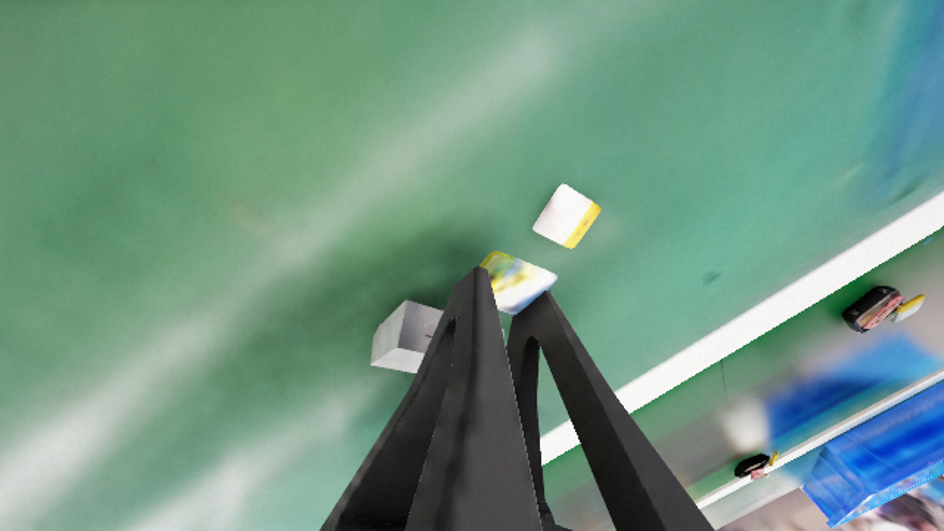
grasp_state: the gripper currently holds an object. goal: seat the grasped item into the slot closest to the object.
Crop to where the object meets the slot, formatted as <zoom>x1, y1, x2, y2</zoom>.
<zoom>390, 200, 560, 370</zoom>
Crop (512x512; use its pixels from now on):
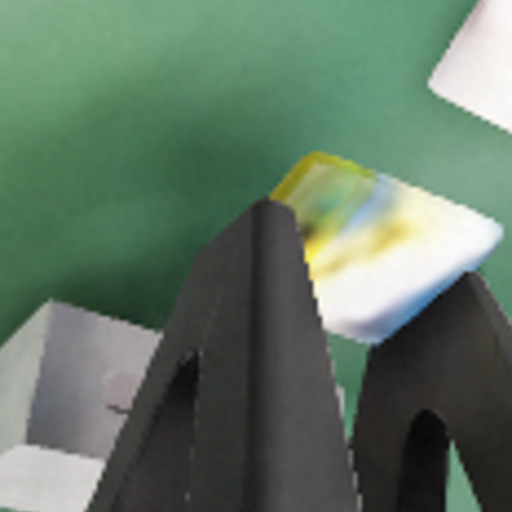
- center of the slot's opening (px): [194, 411]
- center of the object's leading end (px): [294, 315]
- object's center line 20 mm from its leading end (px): [403, 204]
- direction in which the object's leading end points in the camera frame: [-0.50, 0.62, 0.61]
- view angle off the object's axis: 49°
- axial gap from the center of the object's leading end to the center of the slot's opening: 20 mm
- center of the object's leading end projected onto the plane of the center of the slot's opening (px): [205, 368]
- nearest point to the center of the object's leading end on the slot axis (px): [285, 363]
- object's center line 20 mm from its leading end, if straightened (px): [415, 244]

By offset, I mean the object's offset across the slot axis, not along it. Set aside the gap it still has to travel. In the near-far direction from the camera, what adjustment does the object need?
Move it nearer the camera.

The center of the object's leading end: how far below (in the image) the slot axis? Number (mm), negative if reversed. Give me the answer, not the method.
-4

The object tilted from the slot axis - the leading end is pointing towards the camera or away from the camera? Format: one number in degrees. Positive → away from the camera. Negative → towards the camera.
-6

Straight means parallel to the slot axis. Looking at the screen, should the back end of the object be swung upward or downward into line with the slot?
downward
